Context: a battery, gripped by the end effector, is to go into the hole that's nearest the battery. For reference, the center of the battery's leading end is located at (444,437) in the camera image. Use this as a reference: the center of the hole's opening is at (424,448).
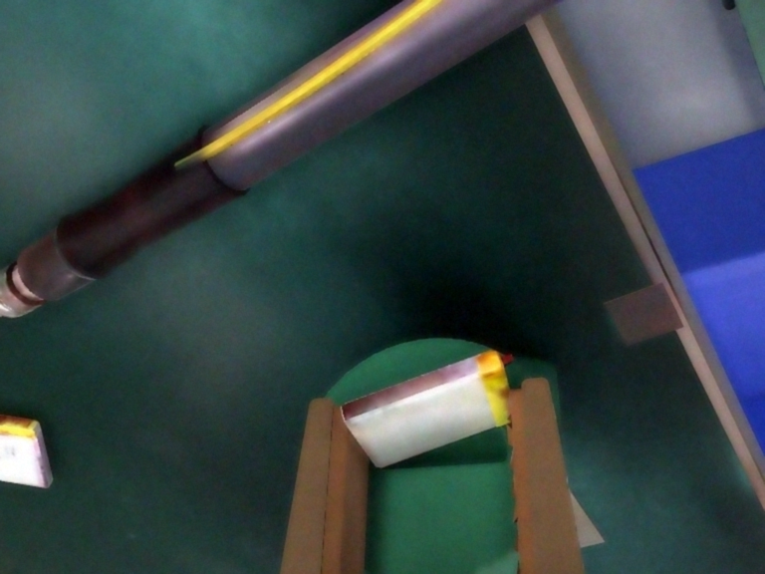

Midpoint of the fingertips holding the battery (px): (432,409)
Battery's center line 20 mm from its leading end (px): (420,383)
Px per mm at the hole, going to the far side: 4.9
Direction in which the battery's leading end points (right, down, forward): [0.26, 0.59, 0.76]
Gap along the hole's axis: 0.5 mm
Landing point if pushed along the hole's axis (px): (445,439)
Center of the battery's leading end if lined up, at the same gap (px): (423,446)

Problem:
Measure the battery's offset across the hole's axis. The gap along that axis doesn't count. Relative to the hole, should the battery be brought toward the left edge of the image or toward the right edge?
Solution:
It should be brought toward the left edge.

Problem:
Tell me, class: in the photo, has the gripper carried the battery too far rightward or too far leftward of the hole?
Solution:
It has carried it too far rightward.

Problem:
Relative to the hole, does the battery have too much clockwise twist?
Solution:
No.

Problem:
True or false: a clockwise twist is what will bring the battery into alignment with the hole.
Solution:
True

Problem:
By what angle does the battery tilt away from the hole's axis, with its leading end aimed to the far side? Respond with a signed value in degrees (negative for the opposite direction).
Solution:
-1

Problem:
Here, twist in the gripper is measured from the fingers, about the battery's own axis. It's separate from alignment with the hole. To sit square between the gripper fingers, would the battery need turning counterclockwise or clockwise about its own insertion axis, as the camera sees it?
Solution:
Clockwise

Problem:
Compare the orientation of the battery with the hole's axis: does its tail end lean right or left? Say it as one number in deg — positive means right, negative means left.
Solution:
-1

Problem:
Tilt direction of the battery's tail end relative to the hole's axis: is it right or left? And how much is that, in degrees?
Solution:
Left, 1 degree
